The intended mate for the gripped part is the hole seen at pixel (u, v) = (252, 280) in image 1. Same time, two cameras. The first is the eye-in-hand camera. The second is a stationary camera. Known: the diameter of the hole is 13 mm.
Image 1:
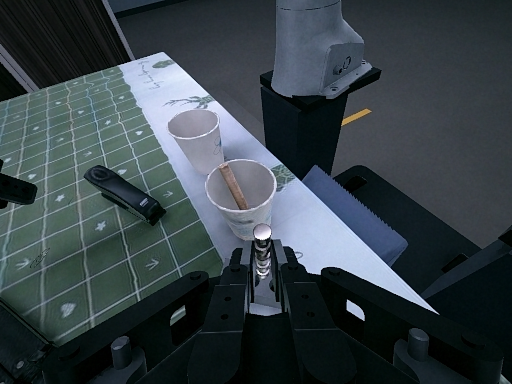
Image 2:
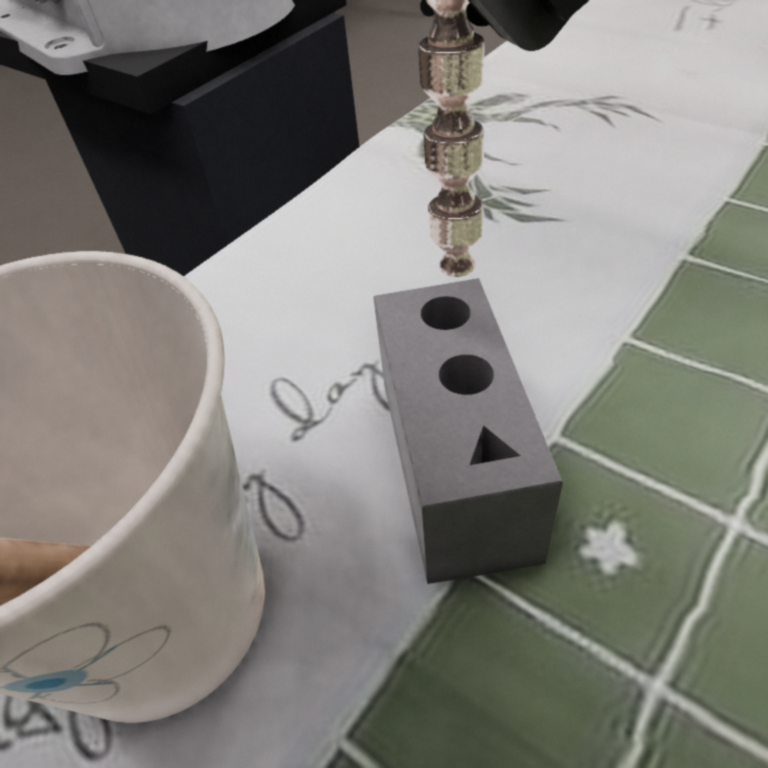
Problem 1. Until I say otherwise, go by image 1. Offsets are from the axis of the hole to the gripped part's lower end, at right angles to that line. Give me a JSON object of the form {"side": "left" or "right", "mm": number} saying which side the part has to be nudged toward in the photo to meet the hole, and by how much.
{"side": "left", "mm": 10}
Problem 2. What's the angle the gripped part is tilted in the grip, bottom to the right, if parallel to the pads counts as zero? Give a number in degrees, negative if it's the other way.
0
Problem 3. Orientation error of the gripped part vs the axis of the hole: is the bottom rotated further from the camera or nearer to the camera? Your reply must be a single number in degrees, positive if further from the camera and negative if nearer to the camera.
+2
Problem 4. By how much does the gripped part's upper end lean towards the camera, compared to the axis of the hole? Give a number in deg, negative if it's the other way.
+2
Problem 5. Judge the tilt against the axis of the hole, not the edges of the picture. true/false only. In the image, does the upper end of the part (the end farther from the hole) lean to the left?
false
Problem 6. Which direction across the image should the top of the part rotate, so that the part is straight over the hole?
Left
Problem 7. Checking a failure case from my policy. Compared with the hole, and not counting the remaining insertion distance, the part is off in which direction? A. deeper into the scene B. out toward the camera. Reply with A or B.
B
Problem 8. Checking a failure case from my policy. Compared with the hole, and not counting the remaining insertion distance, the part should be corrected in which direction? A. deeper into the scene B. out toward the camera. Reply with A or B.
A
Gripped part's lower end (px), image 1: x=262, y=275
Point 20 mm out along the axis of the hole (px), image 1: x=250, y=273
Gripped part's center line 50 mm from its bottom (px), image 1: x=262, y=251
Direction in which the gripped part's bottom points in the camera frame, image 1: [0.03, 0.62, 0.78]
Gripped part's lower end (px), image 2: x=457, y=267
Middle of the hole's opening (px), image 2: x=466, y=374
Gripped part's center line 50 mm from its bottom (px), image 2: x=450, y=24
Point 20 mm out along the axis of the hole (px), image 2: x=467, y=311
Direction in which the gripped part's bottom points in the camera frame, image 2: [0.10, 0.72, 0.69]
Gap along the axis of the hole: 23 mm
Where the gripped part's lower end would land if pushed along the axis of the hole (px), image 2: x=457, y=339
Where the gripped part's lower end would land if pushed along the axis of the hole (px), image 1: x=264, y=283
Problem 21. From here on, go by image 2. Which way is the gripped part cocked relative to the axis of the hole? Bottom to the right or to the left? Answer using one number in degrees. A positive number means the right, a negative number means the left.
+1
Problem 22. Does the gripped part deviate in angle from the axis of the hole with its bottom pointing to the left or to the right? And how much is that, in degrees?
Right, 1°
